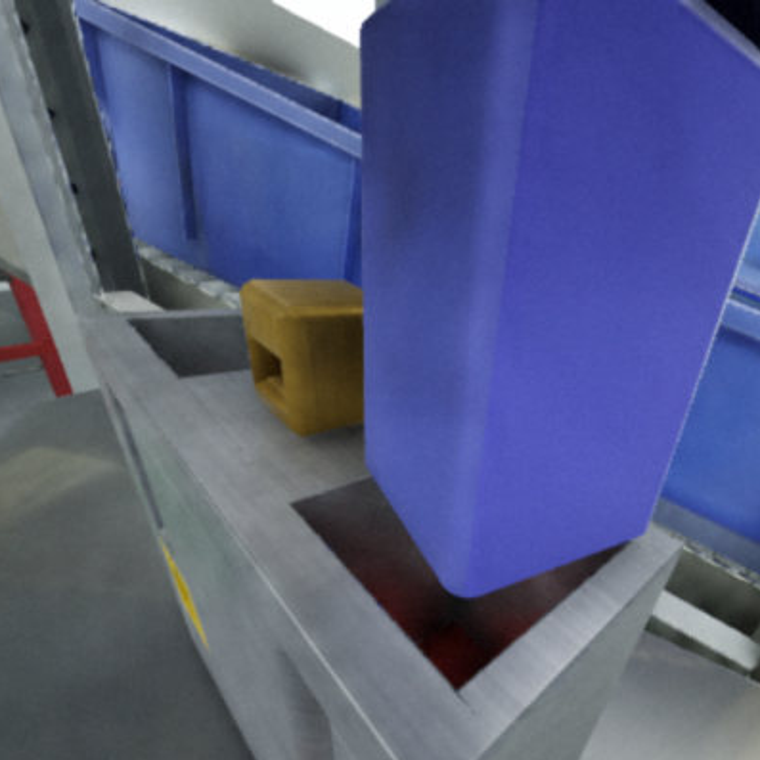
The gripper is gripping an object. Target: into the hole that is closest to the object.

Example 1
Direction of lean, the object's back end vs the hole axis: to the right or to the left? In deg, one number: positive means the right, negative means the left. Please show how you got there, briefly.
Bottom at (503, 494)
50 mm back along its center line: (547, 215)
If it were straight, that would be at (554, 216)
The difference has a component of 5.9 px to the left
At about 6.86 px/mm, that's 5.9 / 6.86 = 0.9 mm
Its back end leans asin(0.9 / 50) = 1° that way, so its bottom points to the right
Answer: -1

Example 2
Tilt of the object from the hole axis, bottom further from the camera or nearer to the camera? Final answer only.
nearer

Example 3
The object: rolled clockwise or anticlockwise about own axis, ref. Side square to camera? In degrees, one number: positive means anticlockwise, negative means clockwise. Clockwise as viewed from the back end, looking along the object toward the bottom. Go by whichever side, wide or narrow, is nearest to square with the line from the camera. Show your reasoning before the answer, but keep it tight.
Across its bottom, its midline runs from (397, 518) to (581, 477)
Square to the camera, that would run from (396, 478) to (606, 510)
So it's rolled about 36° anticlockwise
Answer: 36

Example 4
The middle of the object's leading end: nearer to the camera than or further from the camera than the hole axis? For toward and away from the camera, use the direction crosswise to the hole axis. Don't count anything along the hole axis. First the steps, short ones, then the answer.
Bottom at (503, 494), hole at (469, 523)
Gap along the axis ≈ 3.7 mm
Pushed straight in, it lands at (500, 508)
Its miss has a component of 18.7 px further from the camera
Scale that way ≈ 3.23 px/mm
Offset = 18.7 / 3.23 = 5.8 mm
Answer: further

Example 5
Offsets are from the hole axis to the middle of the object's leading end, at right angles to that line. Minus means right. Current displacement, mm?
-5.6 mm

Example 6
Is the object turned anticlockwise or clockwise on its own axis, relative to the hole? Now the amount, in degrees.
clockwise, 14°

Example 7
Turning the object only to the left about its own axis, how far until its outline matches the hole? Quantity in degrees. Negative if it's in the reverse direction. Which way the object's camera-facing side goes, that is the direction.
-14
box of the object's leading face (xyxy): [360, 436, 654, 607]
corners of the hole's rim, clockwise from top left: (289, 502), (476, 439), (630, 542), (456, 690)
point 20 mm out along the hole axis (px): (482, 434)
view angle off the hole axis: 49°
